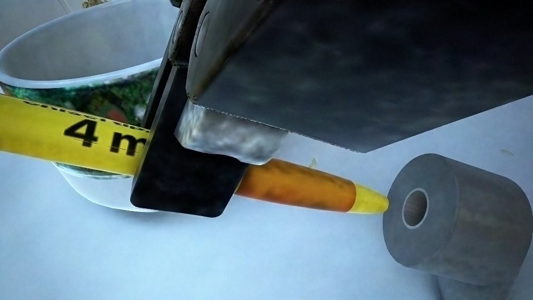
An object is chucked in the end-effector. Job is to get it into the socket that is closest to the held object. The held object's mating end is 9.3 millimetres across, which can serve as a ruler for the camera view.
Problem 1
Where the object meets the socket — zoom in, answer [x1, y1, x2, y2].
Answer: [310, 120, 490, 300]
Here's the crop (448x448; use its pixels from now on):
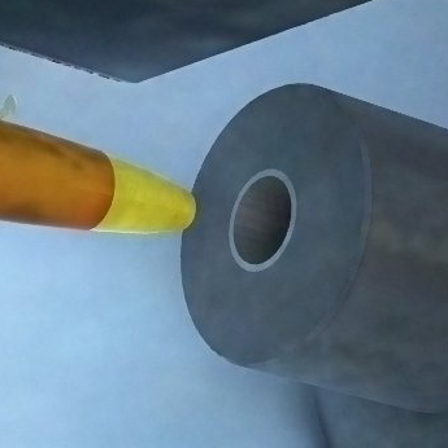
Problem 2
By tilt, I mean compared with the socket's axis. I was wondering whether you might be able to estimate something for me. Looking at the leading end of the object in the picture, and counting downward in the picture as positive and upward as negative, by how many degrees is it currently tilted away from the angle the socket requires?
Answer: -3°
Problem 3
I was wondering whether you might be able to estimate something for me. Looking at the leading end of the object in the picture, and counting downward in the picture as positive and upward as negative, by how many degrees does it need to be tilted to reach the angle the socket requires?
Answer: +3°
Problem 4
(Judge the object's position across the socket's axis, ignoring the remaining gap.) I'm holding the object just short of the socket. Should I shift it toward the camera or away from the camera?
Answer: I should shift it toward the camera.
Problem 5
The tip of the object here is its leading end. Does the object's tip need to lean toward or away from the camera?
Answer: It needs to lean toward the camera.
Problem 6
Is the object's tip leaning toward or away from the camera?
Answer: It's leaning away from the camera.
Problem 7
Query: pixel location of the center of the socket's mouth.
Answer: [261, 219]
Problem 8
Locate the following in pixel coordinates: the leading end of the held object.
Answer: [184, 210]
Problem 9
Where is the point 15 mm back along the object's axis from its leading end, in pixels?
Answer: [88, 190]
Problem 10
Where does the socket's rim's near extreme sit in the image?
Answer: [288, 227]
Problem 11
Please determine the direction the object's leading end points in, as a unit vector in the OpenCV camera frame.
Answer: [0.89, 0.22, 0.40]
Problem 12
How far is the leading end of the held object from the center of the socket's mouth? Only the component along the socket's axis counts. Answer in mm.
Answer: 10 mm
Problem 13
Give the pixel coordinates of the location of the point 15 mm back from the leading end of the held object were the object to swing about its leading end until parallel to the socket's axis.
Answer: [77, 179]
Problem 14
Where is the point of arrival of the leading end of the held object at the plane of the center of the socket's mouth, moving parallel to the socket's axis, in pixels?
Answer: [254, 231]
